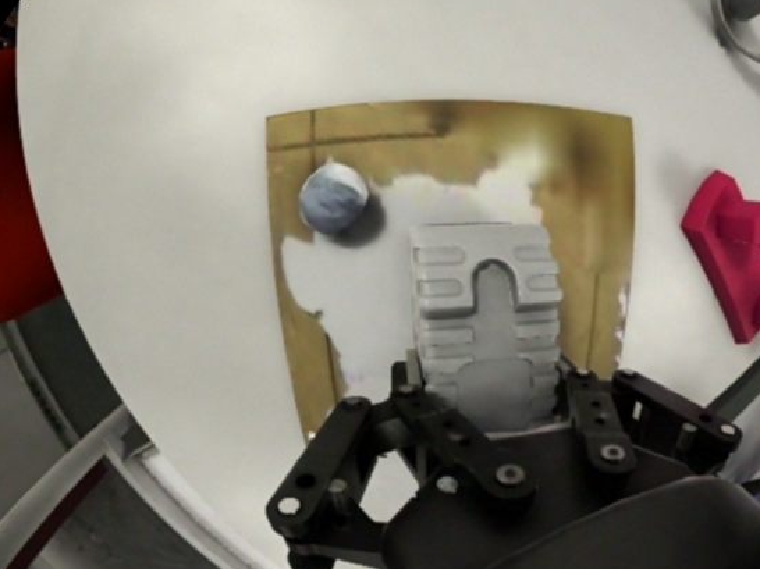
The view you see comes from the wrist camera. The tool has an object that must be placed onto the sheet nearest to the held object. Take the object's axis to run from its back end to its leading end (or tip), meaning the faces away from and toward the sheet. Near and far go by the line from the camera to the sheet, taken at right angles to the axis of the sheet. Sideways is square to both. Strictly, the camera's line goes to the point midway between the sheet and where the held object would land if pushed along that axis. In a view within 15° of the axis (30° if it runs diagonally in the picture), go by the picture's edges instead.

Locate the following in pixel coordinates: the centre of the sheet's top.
(469, 365)

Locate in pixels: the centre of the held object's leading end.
(467, 356)

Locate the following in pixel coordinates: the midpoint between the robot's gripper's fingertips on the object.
(473, 359)

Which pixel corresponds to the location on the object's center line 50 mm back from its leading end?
(490, 405)

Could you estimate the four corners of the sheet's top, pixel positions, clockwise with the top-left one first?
(264, 110), (632, 117), (583, 504), (329, 532)

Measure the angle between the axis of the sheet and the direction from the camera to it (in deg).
28 degrees

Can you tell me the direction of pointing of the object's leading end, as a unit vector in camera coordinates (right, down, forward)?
[-0.06, -0.24, 0.97]

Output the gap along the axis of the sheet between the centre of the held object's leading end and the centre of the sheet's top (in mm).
10.0 mm

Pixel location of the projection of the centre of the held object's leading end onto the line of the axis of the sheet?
(473, 372)

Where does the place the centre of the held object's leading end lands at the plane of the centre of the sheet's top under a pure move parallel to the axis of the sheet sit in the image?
(464, 349)

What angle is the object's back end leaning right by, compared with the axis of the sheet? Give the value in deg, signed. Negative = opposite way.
0

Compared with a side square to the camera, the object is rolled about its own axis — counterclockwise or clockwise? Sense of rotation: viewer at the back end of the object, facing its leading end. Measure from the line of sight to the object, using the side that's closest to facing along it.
clockwise

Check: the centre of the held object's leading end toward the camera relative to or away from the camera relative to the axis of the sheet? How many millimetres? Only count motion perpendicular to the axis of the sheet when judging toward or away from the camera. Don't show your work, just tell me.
toward, 10.5 mm

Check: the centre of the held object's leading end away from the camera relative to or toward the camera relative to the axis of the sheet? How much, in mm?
toward, 10.5 mm
